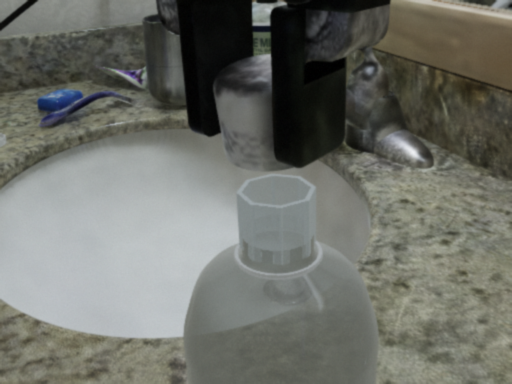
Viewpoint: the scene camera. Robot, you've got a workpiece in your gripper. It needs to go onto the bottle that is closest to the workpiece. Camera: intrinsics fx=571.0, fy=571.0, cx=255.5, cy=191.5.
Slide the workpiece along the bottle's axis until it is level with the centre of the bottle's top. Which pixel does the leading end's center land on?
(276, 188)
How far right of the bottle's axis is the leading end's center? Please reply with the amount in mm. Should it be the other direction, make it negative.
0
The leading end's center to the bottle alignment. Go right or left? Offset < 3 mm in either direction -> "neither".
neither
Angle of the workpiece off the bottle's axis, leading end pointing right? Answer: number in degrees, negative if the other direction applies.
5
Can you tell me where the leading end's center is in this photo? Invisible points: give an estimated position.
(274, 144)
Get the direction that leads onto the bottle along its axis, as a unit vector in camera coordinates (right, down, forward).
[0.04, 0.89, 0.45]
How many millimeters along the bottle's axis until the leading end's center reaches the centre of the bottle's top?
14 mm
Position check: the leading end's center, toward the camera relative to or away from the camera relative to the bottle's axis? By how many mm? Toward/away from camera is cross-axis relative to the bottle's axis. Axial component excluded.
0 mm
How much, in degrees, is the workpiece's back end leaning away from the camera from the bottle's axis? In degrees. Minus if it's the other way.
-7
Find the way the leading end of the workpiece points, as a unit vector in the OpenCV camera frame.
[0.13, 0.83, 0.55]
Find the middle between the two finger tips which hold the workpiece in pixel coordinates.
(262, 140)
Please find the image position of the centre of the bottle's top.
(276, 189)
